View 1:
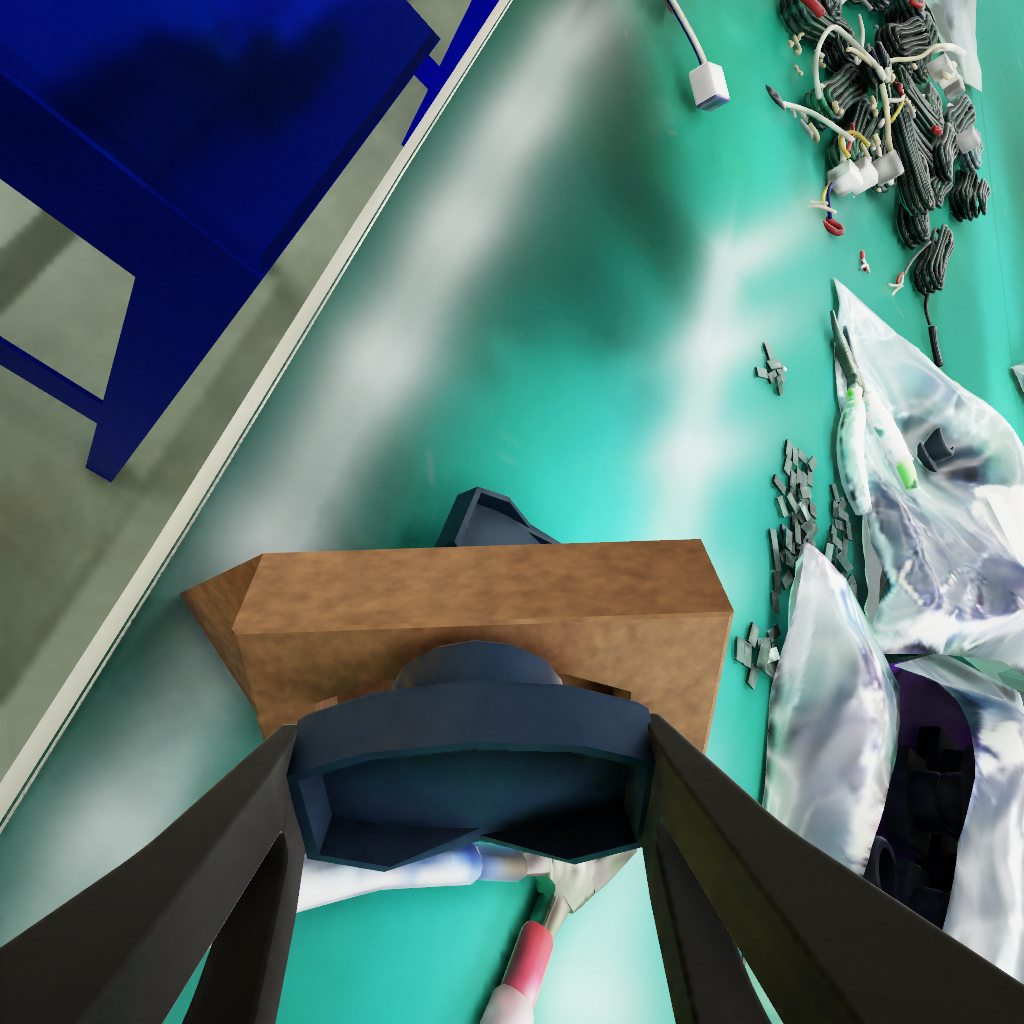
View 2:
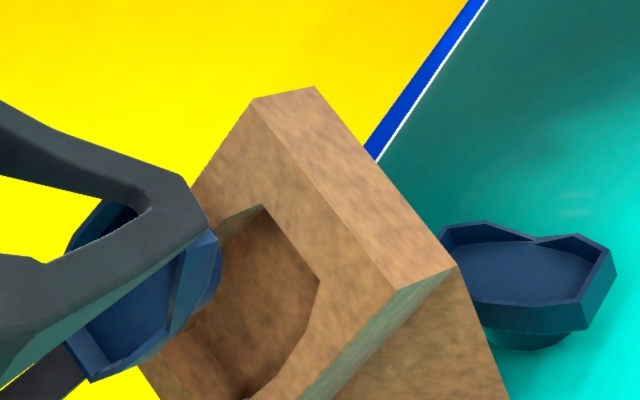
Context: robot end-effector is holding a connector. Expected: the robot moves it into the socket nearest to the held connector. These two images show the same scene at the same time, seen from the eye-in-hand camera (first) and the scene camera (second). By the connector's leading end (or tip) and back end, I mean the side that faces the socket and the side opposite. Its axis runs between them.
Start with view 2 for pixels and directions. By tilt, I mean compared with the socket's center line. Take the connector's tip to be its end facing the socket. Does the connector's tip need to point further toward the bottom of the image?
Yes

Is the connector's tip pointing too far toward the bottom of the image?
No

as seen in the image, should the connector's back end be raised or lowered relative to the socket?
it should be raised.

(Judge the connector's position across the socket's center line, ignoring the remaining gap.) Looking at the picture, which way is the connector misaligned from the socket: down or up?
Up

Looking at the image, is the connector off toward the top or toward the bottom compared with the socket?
It's off toward the top of the image.

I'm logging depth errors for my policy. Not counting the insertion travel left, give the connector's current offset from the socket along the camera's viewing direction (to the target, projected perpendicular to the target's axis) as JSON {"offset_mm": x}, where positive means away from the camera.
{"offset_mm": 6}
